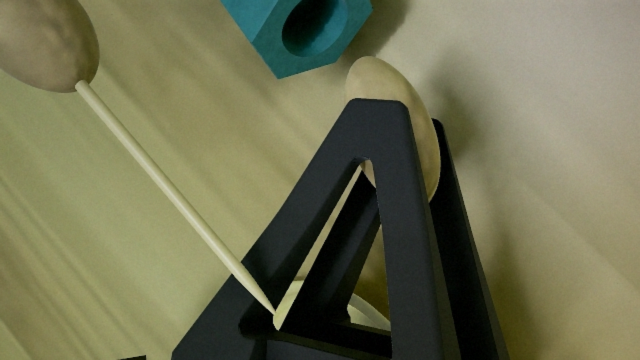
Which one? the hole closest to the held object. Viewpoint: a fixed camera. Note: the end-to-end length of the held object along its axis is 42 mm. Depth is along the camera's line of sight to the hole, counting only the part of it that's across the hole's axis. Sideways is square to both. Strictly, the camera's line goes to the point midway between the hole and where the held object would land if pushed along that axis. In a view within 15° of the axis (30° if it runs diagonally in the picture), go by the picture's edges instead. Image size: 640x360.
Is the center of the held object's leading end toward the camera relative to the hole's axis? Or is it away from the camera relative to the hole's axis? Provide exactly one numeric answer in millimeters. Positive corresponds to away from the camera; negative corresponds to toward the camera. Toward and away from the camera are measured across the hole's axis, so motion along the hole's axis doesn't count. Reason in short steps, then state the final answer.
Leading end at (361, 58), hole at (315, 25)
Gap along the axis ≈ 22.9 mm
Pushed straight in, it lands at (318, 6)
Its miss has a component of 12.4 px toward the camera
Scale that way ≈ 2.31 px/mm
Offset = 12.4 / 2.31 = 5.4 mm
Answer: -5.4

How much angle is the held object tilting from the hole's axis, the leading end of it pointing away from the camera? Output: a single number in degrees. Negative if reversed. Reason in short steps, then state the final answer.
If it were straight, the held object would be seen about 55° from end-on
It's seen about 72° from end-on
Its rear end leans 72 - 55 = 17° away from the camera, so its leading end points toward the camera
Answer: -17

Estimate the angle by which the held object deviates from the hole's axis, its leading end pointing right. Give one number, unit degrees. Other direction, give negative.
+18

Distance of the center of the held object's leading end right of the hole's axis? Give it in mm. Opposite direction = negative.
+4.3
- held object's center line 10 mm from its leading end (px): (375, 93)
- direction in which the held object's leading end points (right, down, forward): [-0.33, -0.93, 0.15]
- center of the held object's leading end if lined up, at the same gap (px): (356, 77)
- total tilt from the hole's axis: 24 degrees
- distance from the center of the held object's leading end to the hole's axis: 6.9 mm
